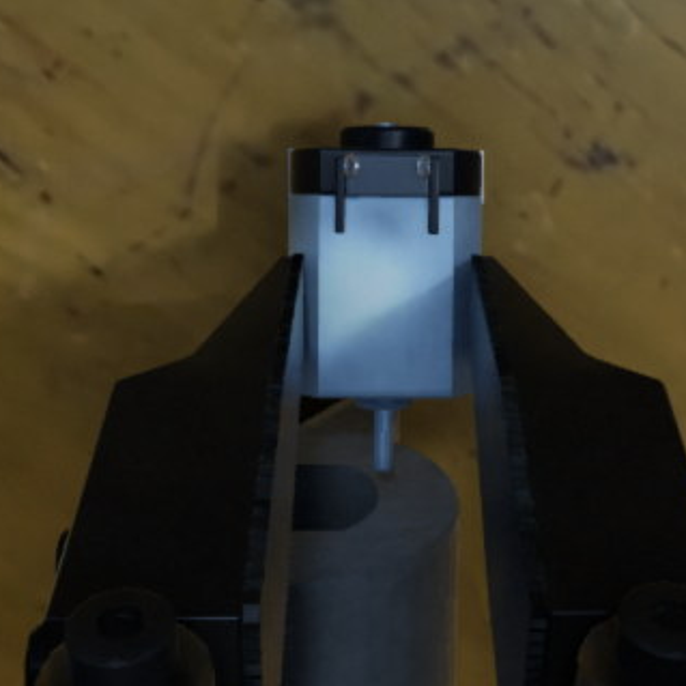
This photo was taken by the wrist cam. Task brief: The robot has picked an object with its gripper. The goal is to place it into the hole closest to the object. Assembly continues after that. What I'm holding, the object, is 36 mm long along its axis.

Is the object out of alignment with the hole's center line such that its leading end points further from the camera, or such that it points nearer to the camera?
Nearer
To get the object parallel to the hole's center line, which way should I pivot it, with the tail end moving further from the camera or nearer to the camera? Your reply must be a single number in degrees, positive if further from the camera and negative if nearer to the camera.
-14
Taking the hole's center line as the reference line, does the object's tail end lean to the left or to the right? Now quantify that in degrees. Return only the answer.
1° right
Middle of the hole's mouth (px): (279, 495)
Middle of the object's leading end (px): (383, 470)
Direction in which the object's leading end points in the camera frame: [-0.01, 1.00, 0.03]
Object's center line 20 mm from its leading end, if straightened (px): (384, 287)
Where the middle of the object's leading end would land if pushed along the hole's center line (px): (383, 496)
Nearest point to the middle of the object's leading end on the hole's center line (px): (279, 469)
